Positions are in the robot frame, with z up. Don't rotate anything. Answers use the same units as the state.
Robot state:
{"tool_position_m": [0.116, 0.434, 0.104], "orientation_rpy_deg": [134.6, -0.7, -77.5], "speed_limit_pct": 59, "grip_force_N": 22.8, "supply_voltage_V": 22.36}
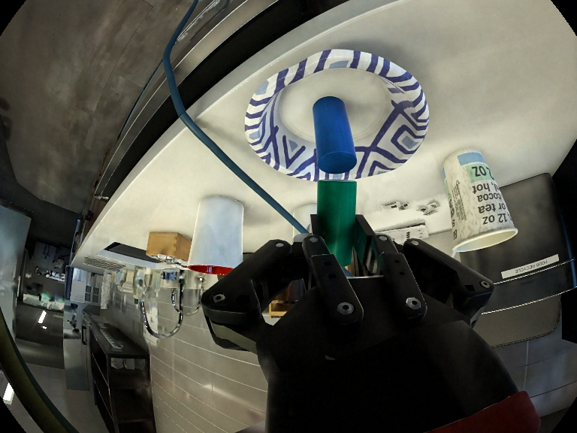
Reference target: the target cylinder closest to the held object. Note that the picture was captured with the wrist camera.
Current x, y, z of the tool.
[0.116, 0.434, 0.104]

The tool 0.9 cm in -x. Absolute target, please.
[0.107, 0.434, 0.104]
